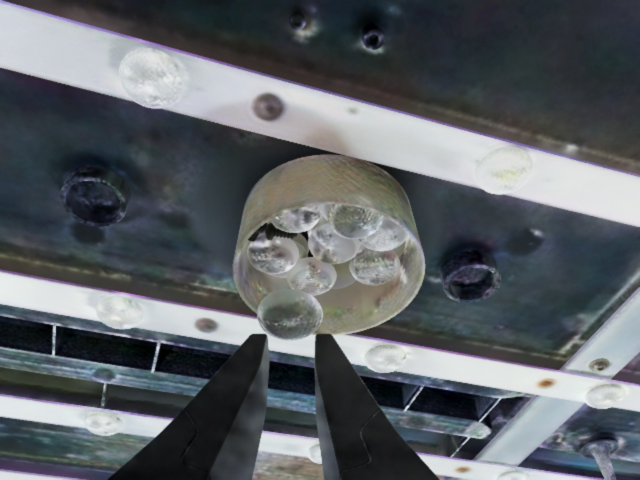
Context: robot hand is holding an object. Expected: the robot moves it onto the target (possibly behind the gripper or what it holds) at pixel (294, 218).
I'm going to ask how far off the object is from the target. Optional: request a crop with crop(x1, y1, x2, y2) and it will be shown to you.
crop(180, 140, 390, 350)
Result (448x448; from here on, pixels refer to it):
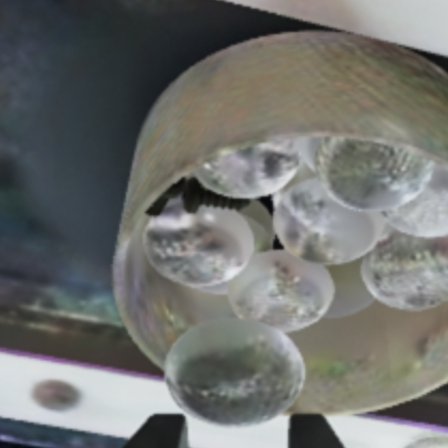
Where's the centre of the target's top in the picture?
[243, 167]
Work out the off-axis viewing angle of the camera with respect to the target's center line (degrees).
41 degrees
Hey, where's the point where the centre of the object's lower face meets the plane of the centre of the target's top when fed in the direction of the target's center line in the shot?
[239, 166]
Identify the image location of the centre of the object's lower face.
[234, 367]
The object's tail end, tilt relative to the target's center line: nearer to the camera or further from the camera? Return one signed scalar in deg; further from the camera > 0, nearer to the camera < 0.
-5
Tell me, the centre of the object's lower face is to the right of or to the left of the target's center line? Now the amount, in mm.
Left, 1 mm
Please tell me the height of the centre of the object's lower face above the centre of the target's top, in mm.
35 mm
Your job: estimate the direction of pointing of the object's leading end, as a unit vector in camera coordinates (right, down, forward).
[-0.01, -0.62, 0.79]
